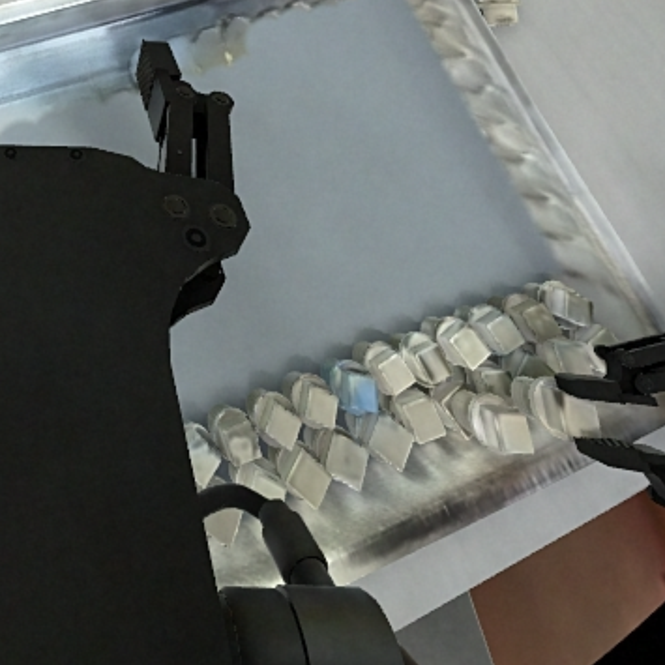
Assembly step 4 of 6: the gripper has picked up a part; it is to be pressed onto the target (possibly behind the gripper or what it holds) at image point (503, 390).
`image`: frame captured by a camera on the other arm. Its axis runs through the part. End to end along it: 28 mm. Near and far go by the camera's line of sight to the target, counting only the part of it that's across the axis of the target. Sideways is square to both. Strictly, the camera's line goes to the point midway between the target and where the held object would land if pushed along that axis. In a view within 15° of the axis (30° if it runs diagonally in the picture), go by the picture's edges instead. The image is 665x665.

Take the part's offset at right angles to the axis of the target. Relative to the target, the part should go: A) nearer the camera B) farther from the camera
A
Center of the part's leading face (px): (526, 396)
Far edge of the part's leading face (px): (545, 403)
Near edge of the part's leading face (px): (508, 389)
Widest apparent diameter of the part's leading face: 47 px
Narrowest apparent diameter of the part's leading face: 30 px
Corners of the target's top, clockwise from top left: (482, 372), (511, 370), (524, 408), (494, 410)
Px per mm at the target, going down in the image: 1.9
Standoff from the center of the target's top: 12.4 mm
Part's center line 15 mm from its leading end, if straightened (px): (554, 407)
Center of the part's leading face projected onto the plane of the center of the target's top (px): (506, 388)
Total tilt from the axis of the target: 2 degrees
